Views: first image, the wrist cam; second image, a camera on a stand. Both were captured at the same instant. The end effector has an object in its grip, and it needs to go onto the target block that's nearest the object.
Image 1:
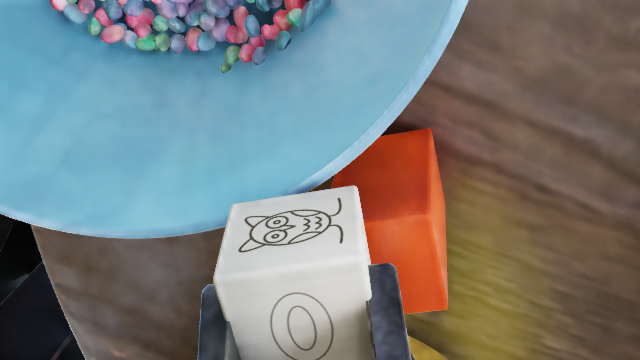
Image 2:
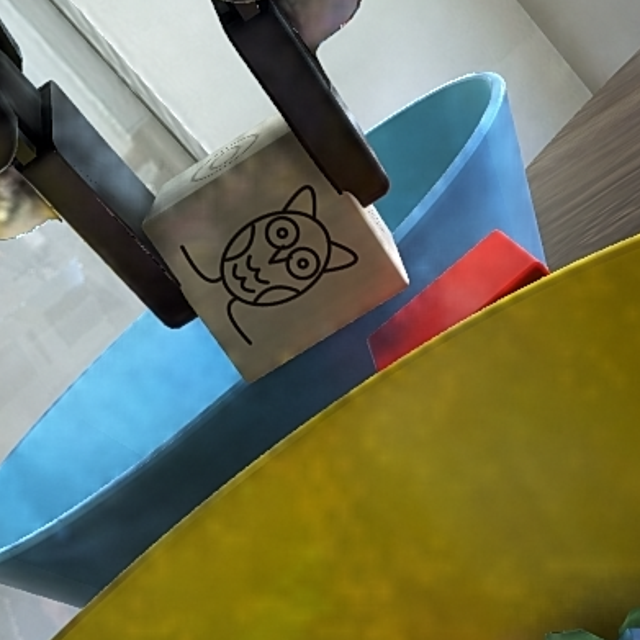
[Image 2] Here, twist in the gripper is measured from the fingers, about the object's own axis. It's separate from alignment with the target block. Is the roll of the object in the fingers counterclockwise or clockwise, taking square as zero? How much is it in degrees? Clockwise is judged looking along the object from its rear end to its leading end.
Counterclockwise, 2°
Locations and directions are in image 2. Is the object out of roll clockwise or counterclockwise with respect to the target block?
Clockwise
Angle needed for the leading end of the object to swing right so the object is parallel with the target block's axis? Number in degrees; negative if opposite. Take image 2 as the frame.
8
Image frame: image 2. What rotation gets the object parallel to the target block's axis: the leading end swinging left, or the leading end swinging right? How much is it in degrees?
Right, 8°
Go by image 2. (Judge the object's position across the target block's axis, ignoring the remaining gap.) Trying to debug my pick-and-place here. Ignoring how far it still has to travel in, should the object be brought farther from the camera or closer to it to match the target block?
Closer
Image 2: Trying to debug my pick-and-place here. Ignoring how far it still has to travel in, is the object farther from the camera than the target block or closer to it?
Farther
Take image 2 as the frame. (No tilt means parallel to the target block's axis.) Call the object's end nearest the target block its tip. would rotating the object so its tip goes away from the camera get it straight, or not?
no
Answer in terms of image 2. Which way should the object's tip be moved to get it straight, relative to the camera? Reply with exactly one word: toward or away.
toward
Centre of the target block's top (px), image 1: (383, 271)
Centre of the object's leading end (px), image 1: (305, 246)
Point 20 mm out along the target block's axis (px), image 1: (376, 319)
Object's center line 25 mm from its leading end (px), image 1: (302, 313)
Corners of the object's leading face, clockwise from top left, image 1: (229, 202), (356, 182), (375, 287), (258, 304)
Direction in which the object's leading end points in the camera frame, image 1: [0.00, -0.46, 0.89]
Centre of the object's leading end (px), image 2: (325, 306)
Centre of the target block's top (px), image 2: (443, 302)
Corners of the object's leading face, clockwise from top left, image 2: (253, 322), (393, 235), (412, 286), (247, 387)
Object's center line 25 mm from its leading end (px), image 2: (241, 181)
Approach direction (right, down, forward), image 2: [0.66, 0.73, 0.18]
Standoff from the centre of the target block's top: 8 mm
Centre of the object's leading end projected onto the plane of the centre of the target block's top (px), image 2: (358, 343)
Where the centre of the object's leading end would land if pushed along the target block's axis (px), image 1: (311, 229)
